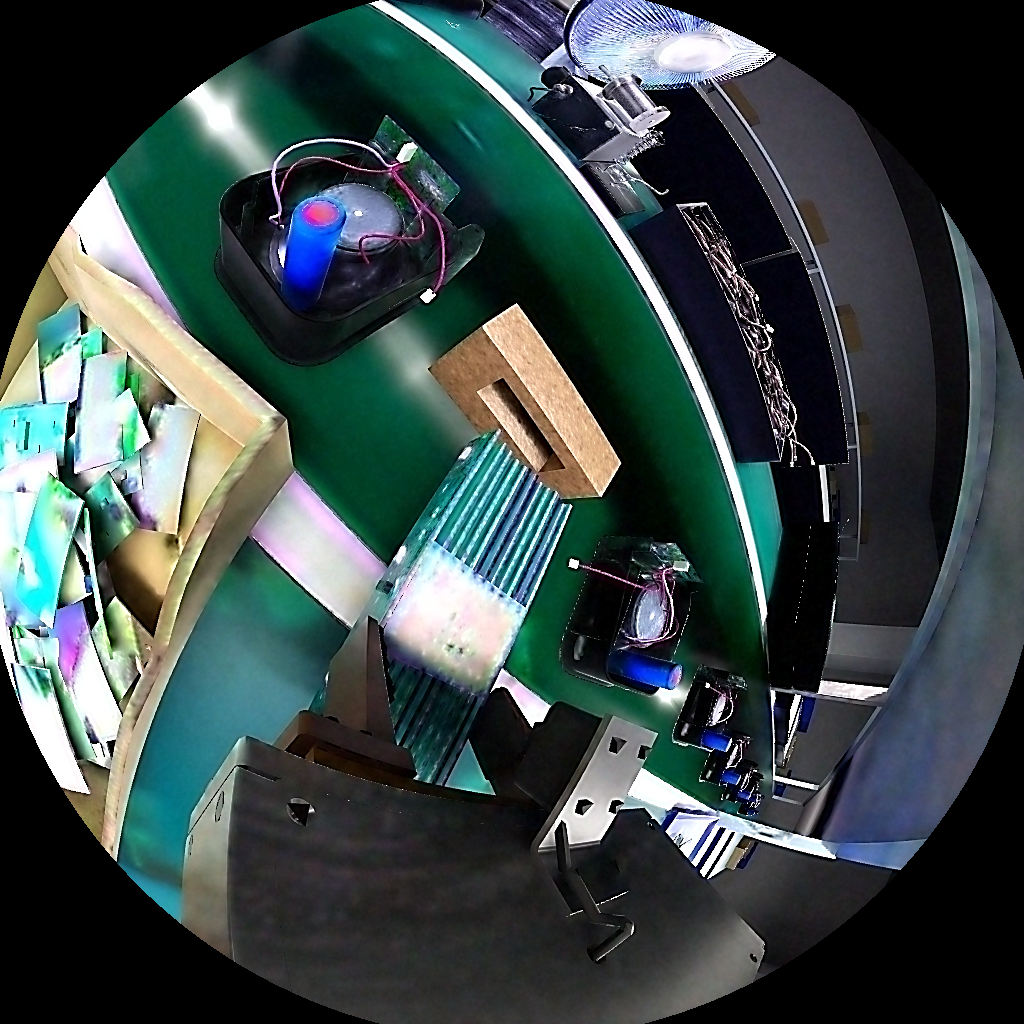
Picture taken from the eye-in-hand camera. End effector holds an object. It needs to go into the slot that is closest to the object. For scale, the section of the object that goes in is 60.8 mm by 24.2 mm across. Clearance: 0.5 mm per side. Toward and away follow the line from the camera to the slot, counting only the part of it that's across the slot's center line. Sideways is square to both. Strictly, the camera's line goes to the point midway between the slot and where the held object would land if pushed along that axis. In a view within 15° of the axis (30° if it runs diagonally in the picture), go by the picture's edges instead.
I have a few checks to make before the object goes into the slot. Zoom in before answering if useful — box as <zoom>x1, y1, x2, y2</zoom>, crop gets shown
<zoom>270, 230, 820, 780</zoom>
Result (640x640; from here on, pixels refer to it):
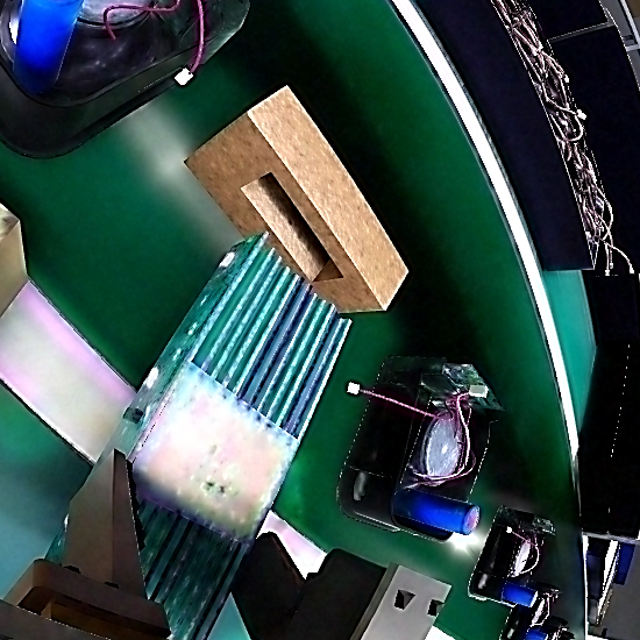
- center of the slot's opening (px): (293, 231)
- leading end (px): (295, 282)
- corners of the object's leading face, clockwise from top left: (233, 244), (267, 228), (353, 320), (316, 326)
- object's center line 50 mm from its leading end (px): (245, 376)
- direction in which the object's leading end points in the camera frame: [0.41, -0.79, 0.45]
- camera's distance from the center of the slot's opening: 20.4 cm
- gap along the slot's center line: 21.7 mm
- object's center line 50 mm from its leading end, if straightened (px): (228, 366)
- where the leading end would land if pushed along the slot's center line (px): (319, 252)
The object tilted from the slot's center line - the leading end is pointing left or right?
left
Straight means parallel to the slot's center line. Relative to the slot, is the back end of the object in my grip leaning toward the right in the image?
Yes
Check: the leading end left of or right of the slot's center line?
right
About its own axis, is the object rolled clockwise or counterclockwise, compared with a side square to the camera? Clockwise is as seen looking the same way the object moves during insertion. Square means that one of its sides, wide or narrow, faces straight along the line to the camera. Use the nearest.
clockwise
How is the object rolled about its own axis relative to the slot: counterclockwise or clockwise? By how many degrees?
counterclockwise, 1°
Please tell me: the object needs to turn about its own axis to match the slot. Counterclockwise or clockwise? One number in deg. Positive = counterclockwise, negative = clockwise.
-1
